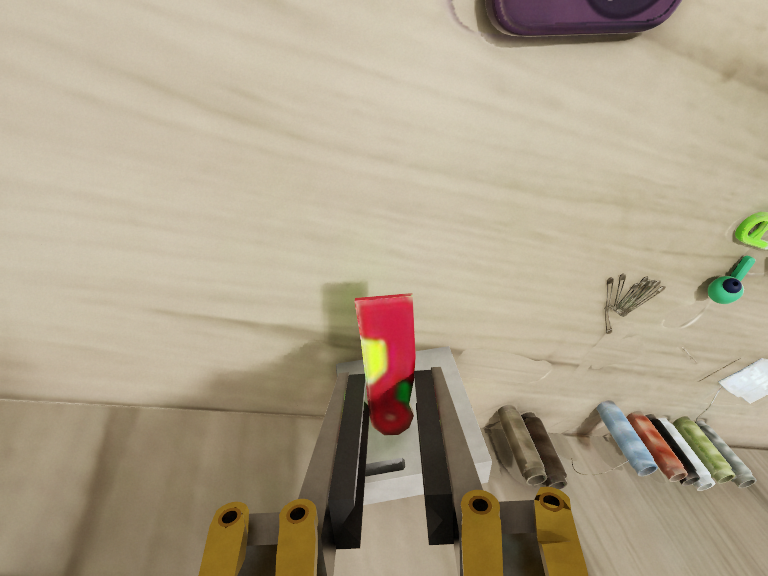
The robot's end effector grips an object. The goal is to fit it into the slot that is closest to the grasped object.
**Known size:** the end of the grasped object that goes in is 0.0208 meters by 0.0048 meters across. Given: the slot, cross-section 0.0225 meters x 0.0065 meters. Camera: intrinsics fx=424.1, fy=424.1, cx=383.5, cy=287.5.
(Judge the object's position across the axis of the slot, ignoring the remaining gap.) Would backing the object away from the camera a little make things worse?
Yes
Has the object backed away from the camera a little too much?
Yes
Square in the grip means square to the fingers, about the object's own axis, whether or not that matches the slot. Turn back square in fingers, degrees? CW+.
+6°
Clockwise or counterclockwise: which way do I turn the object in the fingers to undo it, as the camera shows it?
clockwise
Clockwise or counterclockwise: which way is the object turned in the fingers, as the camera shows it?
counterclockwise
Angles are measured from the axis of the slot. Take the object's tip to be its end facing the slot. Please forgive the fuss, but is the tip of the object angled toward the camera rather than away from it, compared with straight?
Yes
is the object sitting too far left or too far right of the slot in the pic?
too far right
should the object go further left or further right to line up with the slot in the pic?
further left
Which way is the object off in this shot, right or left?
It's off to the right.
